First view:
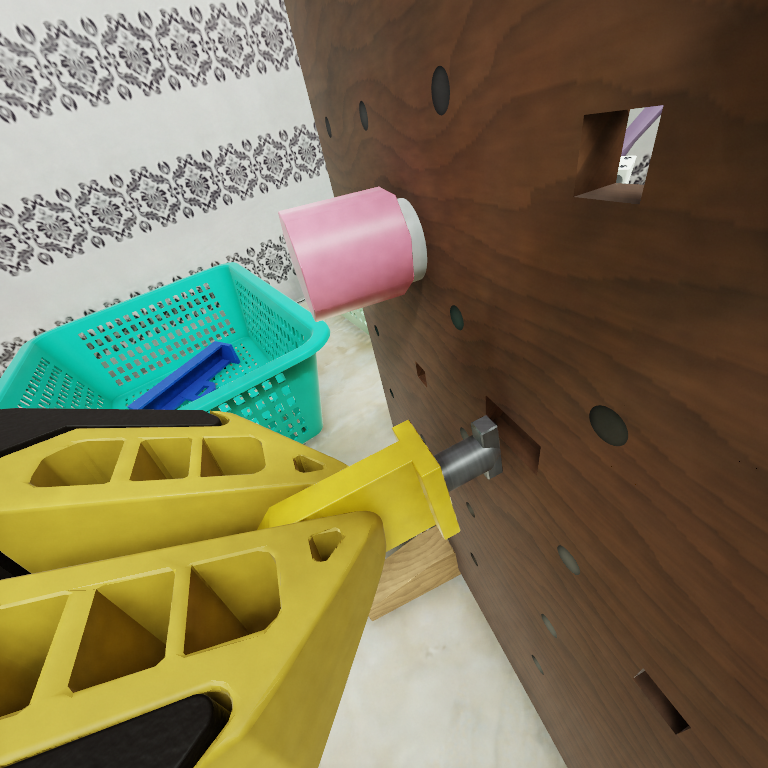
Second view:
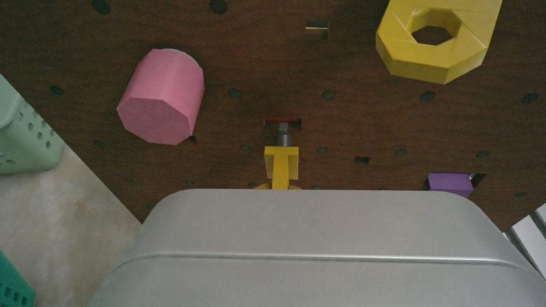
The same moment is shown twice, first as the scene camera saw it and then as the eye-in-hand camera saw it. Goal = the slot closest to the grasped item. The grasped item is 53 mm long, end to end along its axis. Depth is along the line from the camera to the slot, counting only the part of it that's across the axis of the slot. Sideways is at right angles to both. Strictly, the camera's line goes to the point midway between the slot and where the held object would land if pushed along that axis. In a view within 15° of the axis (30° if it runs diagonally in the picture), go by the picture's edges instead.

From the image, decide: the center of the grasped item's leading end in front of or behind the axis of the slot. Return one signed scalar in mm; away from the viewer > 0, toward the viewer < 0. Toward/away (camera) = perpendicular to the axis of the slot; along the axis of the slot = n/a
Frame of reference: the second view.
0.4

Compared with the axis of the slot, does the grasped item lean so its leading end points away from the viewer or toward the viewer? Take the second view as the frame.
Toward

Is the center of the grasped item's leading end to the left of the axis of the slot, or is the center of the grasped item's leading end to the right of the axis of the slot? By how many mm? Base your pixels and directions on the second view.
Right, 0.8 mm

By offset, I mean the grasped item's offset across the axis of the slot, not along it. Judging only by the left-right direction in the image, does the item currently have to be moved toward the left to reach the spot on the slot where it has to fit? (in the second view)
Yes

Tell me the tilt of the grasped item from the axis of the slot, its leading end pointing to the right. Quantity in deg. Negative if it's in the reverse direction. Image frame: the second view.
-1

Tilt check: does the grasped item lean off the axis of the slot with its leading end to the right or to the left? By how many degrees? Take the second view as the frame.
Left, 1 degree
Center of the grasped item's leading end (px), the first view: (495, 444)
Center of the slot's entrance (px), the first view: (510, 433)
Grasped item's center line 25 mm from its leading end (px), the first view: (392, 499)
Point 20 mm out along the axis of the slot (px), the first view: (428, 470)
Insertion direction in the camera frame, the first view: [0.92, -0.36, 0.17]
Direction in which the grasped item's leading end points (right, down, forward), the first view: [0.89, -0.44, 0.11]
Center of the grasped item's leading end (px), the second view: (283, 131)
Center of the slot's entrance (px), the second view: (282, 124)
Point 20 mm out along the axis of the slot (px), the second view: (280, 159)
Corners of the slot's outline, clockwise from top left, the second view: (262, 117), (301, 118), (301, 130), (263, 129)
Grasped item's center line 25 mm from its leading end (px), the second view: (281, 180)
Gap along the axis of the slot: 4.3 mm
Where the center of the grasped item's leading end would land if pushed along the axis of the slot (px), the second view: (284, 124)
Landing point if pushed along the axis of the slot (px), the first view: (512, 436)

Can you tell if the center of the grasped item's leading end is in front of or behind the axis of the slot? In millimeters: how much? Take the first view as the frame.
In front, 0.1 mm
